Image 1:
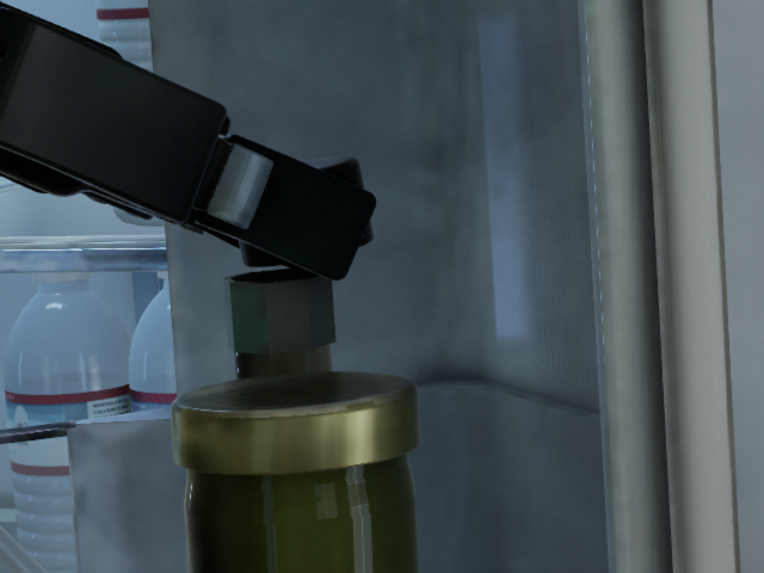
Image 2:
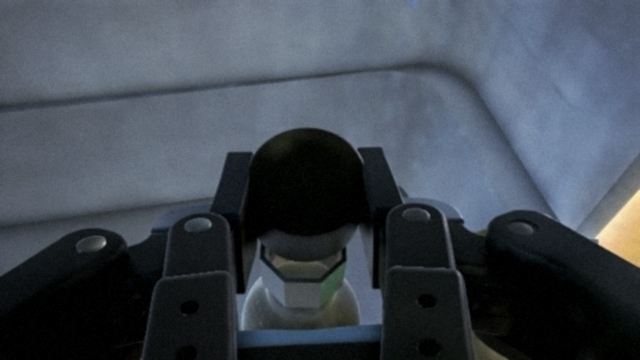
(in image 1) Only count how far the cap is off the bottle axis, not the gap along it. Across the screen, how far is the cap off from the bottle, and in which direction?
8 mm to the right
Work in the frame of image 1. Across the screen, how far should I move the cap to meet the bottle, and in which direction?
8 mm to the left
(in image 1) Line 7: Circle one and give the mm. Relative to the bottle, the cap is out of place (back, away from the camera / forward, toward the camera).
Back, away from the camera, 1 mm
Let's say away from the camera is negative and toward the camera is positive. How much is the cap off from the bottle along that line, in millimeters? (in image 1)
-1 mm
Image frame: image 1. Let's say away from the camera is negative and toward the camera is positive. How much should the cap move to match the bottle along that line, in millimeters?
+1 mm
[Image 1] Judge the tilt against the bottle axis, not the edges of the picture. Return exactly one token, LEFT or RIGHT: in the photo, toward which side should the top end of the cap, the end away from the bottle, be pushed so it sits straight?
RIGHT
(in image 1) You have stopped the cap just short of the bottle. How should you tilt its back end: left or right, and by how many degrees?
Right, 7°
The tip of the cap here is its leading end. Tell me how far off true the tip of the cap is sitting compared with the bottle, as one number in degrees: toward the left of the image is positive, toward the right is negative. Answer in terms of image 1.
-7°
